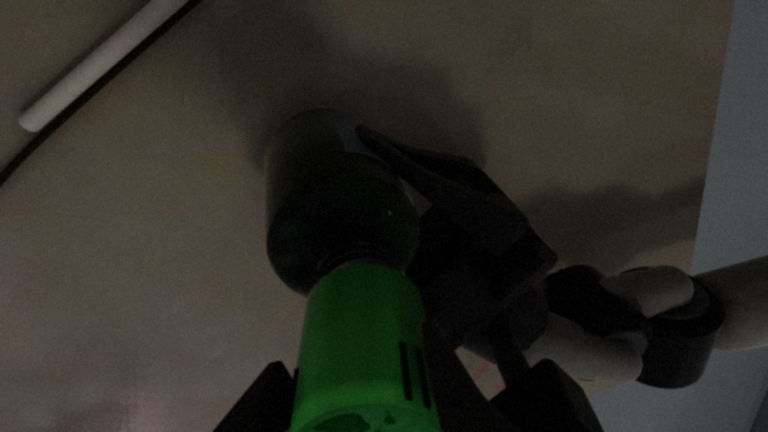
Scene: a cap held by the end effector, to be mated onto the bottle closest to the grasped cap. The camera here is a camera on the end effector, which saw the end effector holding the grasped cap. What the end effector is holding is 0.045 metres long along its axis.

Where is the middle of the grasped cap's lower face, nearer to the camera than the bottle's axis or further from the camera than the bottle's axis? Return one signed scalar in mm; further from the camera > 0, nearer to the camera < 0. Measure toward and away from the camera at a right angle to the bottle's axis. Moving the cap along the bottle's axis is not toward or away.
-1.6
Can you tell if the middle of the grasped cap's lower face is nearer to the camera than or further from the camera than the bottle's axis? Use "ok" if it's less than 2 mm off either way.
ok
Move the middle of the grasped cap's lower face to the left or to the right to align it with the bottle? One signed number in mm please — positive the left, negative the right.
-0.3
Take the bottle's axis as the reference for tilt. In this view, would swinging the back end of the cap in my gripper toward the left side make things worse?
Yes
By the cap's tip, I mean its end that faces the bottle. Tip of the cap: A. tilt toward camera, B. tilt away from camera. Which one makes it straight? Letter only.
A
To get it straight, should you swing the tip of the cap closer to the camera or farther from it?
closer
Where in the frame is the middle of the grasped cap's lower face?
x=364, y=310
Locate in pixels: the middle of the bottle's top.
x=359, y=289
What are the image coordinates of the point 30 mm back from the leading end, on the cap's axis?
x=366, y=393
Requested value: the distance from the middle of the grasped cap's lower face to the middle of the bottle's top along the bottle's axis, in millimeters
10.9 mm
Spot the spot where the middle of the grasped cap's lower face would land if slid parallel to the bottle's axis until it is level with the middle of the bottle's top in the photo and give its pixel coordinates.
x=357, y=286
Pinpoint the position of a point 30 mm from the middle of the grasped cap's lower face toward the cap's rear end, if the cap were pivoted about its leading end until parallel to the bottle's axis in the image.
x=388, y=395
